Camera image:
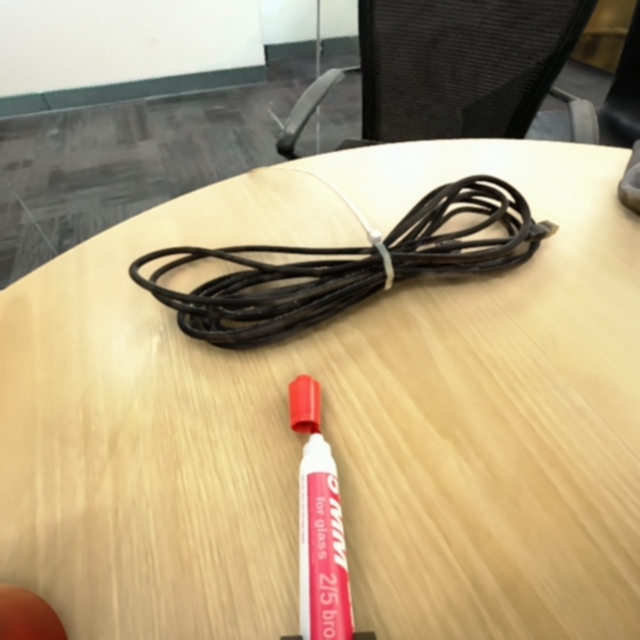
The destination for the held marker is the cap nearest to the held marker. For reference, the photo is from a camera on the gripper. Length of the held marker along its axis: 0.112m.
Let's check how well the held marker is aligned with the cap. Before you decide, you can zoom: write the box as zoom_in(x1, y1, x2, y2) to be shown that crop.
zoom_in(270, 390, 370, 490)
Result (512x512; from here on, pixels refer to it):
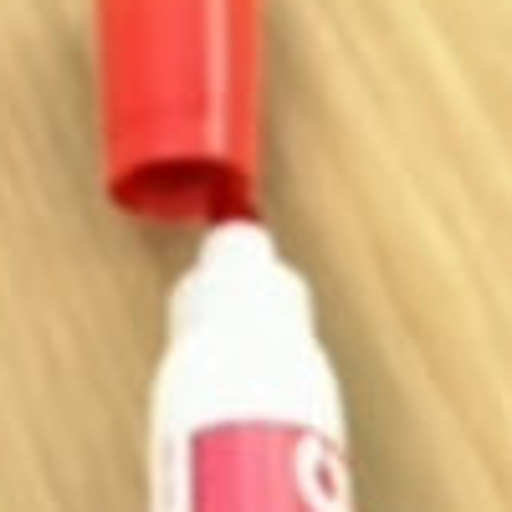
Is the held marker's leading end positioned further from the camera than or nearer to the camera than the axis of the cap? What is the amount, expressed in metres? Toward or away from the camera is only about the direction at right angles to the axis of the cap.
nearer, 0.0032 m
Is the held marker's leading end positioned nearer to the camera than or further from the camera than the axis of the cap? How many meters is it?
nearer, 0.0032 m
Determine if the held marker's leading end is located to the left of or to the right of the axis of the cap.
right
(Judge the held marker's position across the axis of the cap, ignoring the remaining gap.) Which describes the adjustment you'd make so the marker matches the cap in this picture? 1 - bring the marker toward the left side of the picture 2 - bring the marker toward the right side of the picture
1
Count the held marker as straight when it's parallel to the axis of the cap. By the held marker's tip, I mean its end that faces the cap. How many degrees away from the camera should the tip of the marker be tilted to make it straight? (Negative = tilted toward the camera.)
-15.6°
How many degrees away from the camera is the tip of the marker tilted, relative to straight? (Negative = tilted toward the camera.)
15.6°
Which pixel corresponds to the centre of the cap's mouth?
(179, 188)
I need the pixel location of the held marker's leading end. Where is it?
(226, 190)
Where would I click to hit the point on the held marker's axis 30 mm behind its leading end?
(240, 466)
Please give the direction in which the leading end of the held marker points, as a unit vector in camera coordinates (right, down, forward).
[-0.05, -0.54, 0.84]
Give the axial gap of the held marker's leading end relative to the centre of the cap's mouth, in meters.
0.0019 m
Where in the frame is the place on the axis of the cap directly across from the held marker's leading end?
(179, 206)
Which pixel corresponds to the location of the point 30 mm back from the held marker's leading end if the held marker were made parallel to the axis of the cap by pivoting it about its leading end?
(239, 511)
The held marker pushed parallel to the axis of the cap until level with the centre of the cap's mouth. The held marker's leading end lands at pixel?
(226, 172)
